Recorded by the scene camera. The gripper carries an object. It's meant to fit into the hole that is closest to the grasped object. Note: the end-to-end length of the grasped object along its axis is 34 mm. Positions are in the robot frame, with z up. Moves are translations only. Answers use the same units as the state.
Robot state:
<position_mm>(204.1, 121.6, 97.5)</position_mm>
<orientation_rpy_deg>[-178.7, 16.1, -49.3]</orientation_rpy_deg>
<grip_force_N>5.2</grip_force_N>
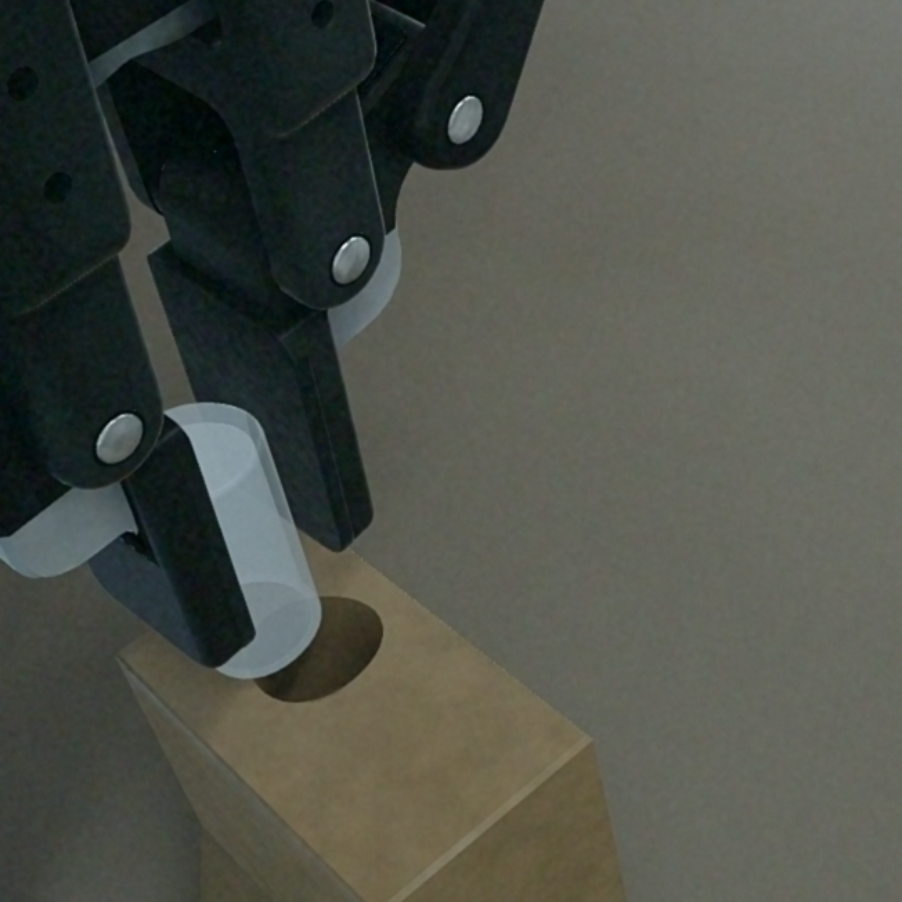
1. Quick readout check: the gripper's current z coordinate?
97.5 mm
